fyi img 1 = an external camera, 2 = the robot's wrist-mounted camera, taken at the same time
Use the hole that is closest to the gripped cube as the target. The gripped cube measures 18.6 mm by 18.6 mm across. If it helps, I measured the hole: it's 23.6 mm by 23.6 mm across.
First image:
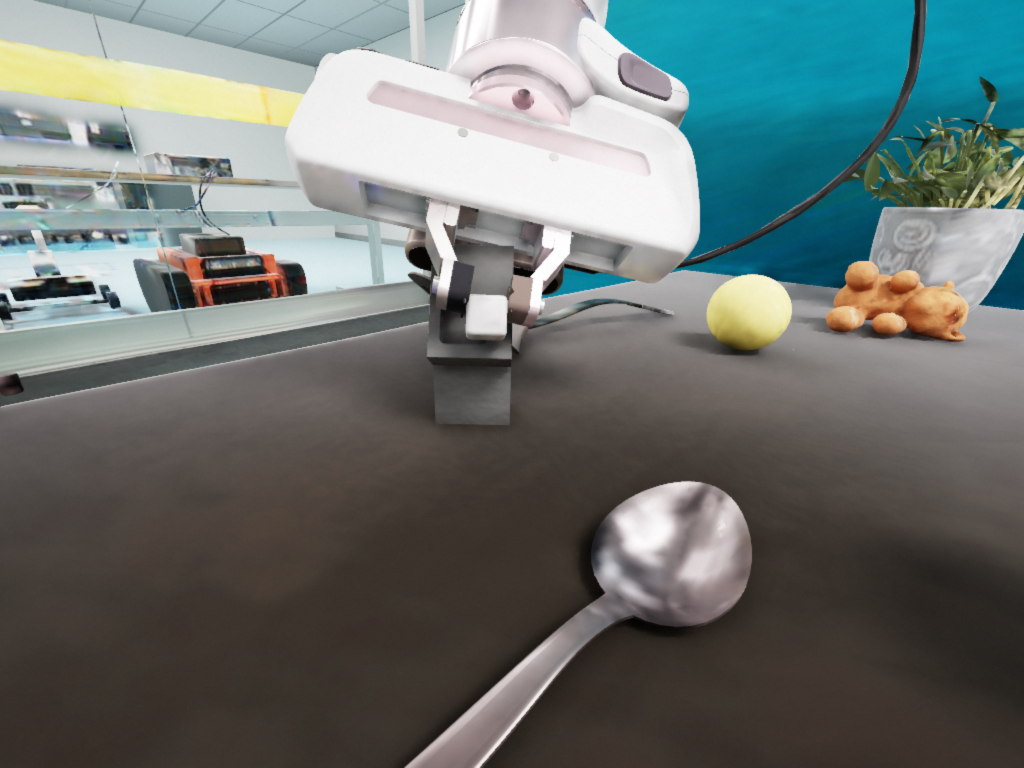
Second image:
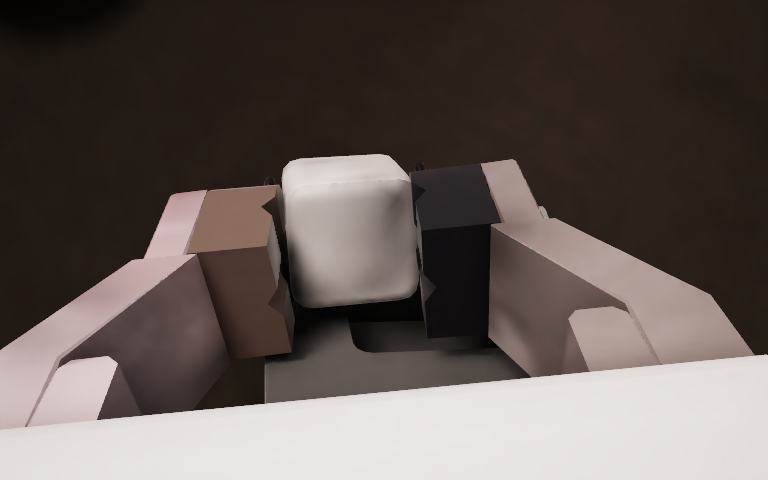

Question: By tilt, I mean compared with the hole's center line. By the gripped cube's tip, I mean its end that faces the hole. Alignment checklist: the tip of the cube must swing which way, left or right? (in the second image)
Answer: left

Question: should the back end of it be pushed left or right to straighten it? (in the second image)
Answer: right

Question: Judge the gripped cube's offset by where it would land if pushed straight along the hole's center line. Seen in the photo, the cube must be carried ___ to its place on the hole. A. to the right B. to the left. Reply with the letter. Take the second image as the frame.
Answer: A

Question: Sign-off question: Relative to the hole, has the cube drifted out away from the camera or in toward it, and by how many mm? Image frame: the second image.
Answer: In toward the camera, 1 mm

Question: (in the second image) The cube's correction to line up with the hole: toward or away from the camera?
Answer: Away

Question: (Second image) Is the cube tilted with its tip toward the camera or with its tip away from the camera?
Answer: It's tilted 6° with its tip toward the camera.

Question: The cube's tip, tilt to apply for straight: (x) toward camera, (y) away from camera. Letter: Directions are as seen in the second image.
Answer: y

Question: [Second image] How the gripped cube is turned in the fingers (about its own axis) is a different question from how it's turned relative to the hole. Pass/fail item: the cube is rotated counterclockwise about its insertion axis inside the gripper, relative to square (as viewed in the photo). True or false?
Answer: True

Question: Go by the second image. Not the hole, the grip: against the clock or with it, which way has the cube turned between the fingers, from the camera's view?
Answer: against

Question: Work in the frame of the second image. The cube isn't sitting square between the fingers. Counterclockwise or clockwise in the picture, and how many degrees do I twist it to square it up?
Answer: Clockwise, 8°
